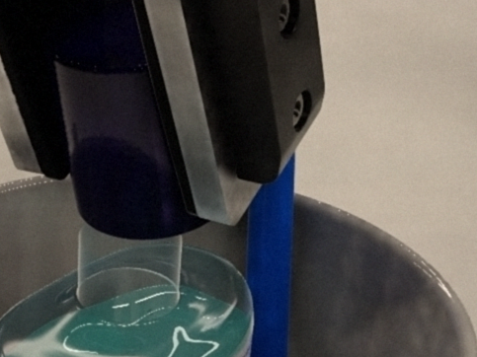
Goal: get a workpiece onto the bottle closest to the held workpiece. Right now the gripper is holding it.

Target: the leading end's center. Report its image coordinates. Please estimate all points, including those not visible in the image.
(154, 194)
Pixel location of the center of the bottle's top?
(126, 293)
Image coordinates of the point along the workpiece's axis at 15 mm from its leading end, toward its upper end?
(141, 102)
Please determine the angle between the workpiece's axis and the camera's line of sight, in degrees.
56
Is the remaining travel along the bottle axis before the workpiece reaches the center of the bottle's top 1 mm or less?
no
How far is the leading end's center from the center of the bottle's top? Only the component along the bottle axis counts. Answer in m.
0.0173 m
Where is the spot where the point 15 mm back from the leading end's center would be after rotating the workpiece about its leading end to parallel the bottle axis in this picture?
(160, 95)
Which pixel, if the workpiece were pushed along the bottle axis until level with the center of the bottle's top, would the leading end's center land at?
(149, 296)
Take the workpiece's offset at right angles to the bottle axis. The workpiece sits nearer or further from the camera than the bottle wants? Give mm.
Nearer, 0.7 mm.
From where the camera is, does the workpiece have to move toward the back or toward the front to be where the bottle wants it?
back
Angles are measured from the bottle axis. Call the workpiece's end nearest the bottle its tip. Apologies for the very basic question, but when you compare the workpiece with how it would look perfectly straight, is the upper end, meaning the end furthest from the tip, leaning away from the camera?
No
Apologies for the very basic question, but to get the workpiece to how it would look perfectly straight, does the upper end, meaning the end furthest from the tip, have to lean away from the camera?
Yes
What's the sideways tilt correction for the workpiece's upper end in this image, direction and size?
Right, 9°
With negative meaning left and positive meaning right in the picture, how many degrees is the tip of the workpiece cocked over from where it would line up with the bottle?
9°
